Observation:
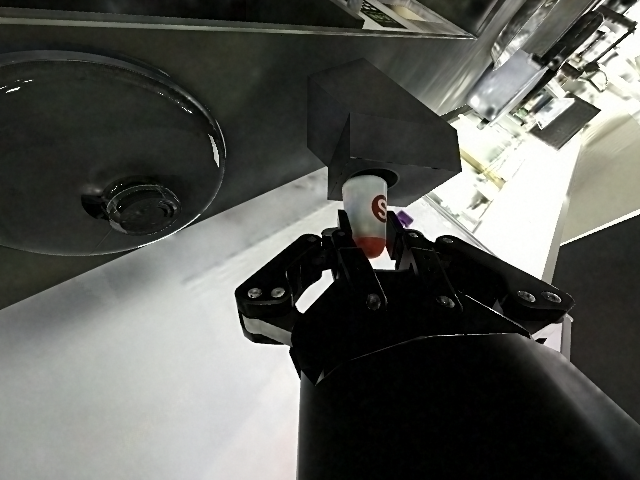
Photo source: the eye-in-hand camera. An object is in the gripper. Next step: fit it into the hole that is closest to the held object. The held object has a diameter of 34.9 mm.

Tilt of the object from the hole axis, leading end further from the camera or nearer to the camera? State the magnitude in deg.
Nearer, 1°
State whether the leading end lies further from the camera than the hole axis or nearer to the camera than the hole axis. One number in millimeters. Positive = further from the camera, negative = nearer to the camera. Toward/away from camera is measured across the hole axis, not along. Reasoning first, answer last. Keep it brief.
Leading end at [364, 184], hole at [372, 181]
Gap along the axis ≈ 3.1 mm
Pushed straight in, it lands at [364, 180]
Its miss has a component of 1.7 px nearer to the camera
Scale that way ≈ 0.59 px/mm
Offset = 1.7 / 0.59 = 2.9 mm
=> -2.9
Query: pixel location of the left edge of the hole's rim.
[347, 183]
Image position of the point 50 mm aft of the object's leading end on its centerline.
[365, 245]
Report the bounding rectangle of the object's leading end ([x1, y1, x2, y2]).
[343, 173, 385, 192]
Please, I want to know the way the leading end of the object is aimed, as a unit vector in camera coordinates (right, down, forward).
[0.01, -0.98, 0.20]
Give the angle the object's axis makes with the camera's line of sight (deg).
64°
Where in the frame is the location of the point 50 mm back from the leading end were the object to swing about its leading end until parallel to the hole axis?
[365, 245]
